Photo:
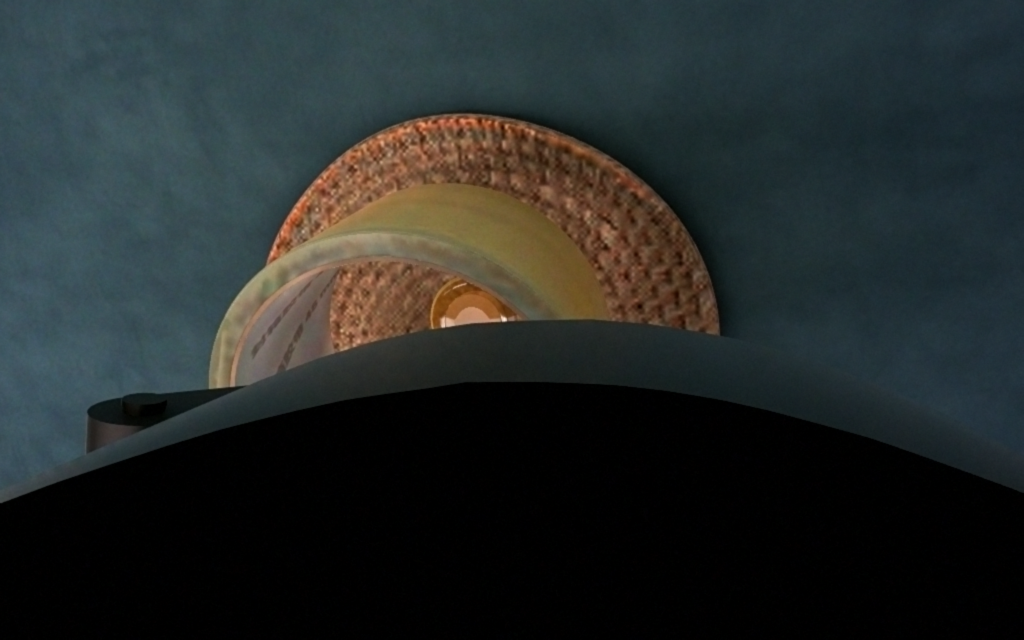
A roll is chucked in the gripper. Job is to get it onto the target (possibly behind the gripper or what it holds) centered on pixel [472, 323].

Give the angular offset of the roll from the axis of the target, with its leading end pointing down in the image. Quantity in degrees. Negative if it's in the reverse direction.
-8
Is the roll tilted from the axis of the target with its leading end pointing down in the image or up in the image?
Up
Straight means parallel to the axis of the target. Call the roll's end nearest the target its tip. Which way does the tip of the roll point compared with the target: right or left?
Left
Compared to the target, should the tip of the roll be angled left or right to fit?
Right.
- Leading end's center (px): (456, 337)
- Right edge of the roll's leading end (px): (611, 342)
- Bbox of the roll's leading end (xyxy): [310, 182, 611, 467]
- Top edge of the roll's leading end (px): (447, 182)
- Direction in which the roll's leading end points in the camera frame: [0.15, -0.37, 0.92]
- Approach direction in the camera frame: [0.21, -0.23, 0.95]
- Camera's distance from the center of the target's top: 20.8 cm
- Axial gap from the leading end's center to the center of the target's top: 17.1 mm
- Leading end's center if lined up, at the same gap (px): (456, 337)
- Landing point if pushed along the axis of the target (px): (472, 323)
